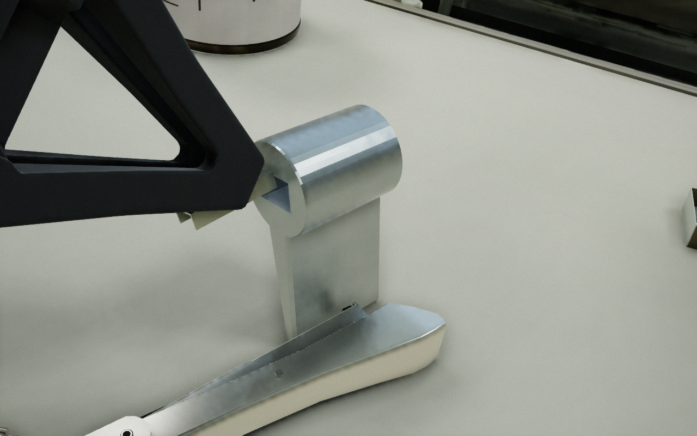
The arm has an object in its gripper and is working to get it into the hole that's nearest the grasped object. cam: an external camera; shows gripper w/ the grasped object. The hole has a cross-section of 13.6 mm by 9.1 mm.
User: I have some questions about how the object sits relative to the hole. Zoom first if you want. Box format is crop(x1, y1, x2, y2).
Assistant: crop(140, 110, 330, 300)
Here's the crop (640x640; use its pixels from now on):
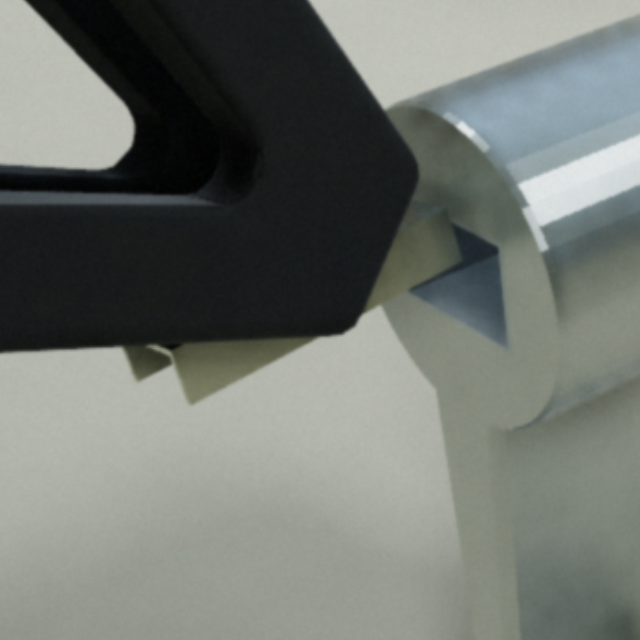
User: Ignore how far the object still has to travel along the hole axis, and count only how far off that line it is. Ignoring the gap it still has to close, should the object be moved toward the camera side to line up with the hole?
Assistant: No
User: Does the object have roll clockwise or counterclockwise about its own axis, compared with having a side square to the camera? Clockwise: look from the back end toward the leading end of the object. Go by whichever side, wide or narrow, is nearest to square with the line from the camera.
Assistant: Clockwise
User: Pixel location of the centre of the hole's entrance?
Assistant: [451, 270]
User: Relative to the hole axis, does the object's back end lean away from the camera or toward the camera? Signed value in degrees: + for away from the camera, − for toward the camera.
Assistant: +2
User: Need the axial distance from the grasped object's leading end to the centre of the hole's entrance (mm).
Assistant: 1.8
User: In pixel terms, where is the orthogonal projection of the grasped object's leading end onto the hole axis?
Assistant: [434, 277]
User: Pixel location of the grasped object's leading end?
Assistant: [423, 226]
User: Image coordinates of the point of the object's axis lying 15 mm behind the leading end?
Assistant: [265, 307]
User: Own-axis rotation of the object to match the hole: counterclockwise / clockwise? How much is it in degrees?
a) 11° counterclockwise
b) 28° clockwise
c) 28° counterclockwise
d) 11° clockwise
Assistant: d
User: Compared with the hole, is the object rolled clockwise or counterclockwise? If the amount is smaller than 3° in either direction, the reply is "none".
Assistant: Counterclockwise
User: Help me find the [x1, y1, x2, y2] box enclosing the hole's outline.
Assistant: [396, 193, 508, 349]
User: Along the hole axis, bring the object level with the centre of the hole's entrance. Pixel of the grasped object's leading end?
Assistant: [441, 219]
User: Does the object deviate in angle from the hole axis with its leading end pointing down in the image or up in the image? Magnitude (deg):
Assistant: 5° up
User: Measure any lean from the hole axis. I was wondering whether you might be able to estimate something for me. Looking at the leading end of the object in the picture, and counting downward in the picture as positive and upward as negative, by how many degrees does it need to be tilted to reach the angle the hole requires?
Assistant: +5°
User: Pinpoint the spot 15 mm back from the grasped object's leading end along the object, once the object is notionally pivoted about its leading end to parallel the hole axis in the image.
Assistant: [261, 292]
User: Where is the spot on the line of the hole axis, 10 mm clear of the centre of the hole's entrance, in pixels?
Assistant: [348, 314]
